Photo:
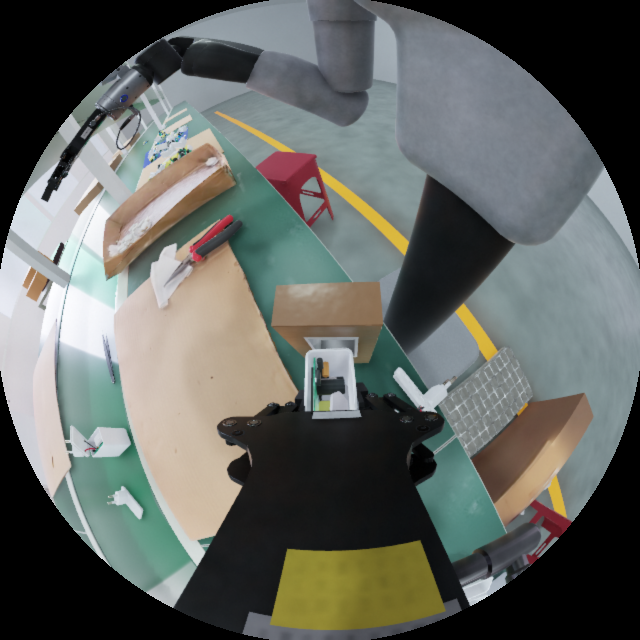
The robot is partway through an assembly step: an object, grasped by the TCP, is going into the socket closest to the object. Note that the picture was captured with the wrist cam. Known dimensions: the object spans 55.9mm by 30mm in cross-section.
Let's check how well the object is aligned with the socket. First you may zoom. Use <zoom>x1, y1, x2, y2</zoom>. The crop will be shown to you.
<zoom>280, 330, 390, 440</zoom>
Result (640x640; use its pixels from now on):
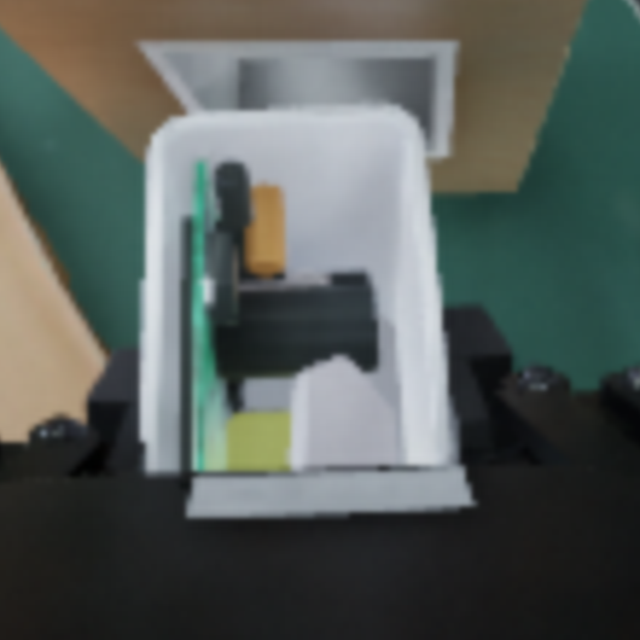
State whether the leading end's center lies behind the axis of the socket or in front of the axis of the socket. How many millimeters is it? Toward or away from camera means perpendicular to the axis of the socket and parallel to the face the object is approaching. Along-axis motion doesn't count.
Hard to tell from this view: probably between 11.0 mm in front and 4.0 mm behind. I'd look again from closer, or from another side.
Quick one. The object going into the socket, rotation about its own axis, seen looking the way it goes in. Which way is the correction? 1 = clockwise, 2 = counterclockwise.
2
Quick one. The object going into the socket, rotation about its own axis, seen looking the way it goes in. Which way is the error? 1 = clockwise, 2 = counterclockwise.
1
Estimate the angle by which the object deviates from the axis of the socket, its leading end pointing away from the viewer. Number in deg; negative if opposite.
20
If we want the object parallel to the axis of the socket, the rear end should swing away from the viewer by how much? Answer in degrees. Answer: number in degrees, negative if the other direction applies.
20
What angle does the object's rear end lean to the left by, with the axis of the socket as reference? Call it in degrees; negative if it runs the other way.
-4
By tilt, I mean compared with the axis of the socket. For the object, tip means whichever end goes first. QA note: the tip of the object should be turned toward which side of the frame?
Right
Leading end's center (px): [295, 225]
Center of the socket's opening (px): [318, 111]
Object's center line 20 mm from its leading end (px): [300, 369]
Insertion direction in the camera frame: [0.04, -0.93, 0.36]
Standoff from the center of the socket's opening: 15.3 mm
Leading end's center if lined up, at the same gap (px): [316, 226]
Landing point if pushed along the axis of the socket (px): [298, 109]
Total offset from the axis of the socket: 2.7 mm
